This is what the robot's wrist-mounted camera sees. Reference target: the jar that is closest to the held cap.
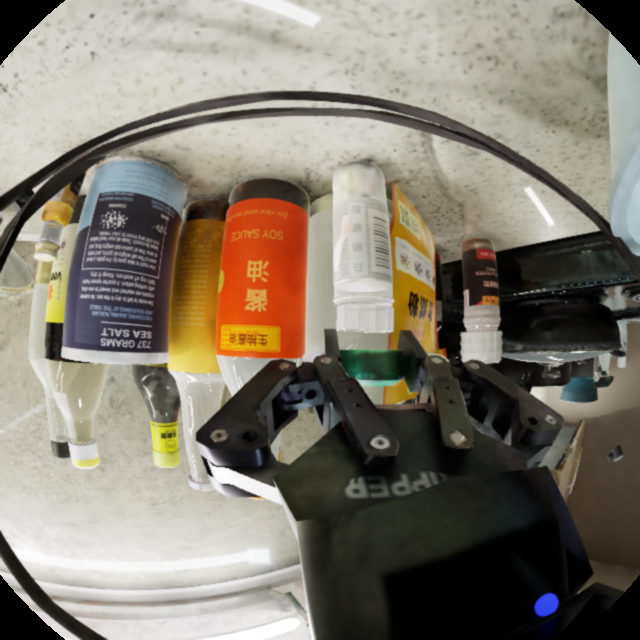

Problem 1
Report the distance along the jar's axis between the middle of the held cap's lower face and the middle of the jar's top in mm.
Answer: 12 mm

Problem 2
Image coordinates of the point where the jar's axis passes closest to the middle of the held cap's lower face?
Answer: [363, 350]

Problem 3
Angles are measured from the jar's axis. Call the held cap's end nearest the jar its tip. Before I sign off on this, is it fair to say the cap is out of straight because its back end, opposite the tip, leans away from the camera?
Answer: No

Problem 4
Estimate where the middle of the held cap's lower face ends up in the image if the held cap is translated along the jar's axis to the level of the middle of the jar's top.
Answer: [368, 330]

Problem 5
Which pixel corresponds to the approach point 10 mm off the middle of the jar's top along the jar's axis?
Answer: [363, 347]

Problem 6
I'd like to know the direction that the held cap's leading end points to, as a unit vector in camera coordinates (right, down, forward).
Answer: [0.03, -0.99, 0.14]

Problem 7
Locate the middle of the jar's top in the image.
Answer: [364, 331]

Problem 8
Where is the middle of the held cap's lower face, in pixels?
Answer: [368, 350]

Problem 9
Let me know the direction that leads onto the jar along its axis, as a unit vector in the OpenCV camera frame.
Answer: [0.03, -1.00, 0.09]
